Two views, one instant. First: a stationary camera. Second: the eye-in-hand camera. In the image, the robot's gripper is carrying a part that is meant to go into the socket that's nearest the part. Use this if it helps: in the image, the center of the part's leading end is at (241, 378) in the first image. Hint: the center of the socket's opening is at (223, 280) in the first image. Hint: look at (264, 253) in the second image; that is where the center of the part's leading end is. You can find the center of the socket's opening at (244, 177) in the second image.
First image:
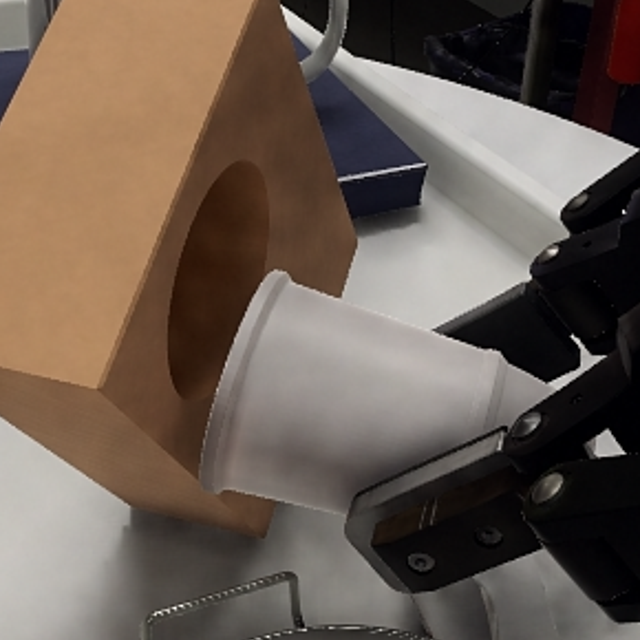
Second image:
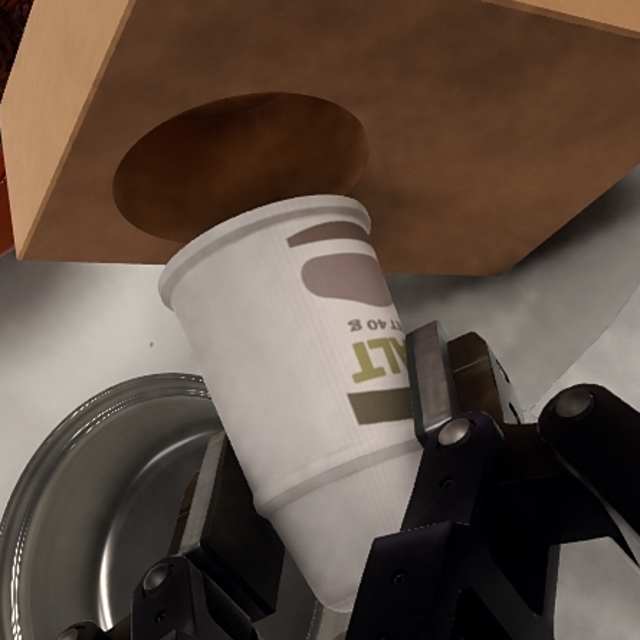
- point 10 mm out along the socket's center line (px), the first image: (269, 290)
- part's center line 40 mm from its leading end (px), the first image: (430, 432)
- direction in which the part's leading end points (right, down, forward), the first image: [-0.96, -0.28, 0.01]
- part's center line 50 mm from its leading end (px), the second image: (354, 480)
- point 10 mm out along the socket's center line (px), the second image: (255, 221)
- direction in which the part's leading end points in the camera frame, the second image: [-0.37, -0.88, 0.29]
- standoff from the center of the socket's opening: 7.0 mm
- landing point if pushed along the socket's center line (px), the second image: (257, 224)
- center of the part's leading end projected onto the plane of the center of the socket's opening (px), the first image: (208, 370)

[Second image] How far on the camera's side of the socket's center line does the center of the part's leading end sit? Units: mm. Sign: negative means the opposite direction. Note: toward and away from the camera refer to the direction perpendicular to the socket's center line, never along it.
-18.9

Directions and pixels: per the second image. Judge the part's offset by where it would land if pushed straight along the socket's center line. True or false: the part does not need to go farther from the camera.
True

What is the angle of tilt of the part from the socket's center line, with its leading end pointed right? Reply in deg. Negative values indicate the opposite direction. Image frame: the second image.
-7

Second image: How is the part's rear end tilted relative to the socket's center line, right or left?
right

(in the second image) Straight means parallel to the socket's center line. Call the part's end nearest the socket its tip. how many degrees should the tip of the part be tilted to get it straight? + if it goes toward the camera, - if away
-6°

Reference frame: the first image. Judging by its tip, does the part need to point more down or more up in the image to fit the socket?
down
